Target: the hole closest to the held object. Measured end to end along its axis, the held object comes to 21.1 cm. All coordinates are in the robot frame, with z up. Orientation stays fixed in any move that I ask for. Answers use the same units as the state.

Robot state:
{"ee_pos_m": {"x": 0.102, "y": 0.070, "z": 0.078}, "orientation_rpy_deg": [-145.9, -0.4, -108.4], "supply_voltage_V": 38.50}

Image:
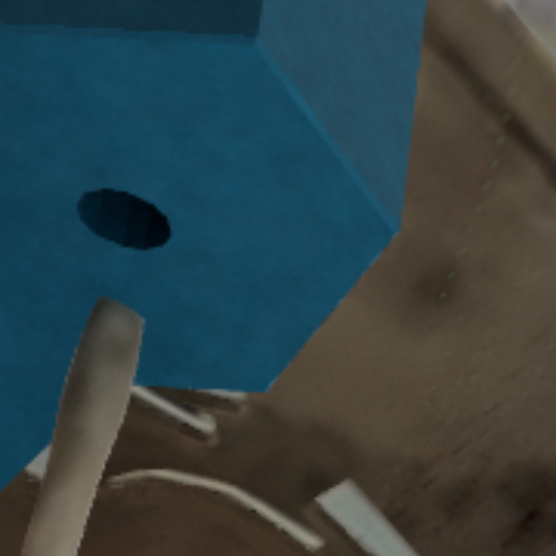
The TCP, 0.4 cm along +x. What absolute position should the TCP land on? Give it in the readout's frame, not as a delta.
{"x": 0.106, "y": 0.070, "z": 0.078}
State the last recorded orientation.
[-145.9, -0.4, -108.4]
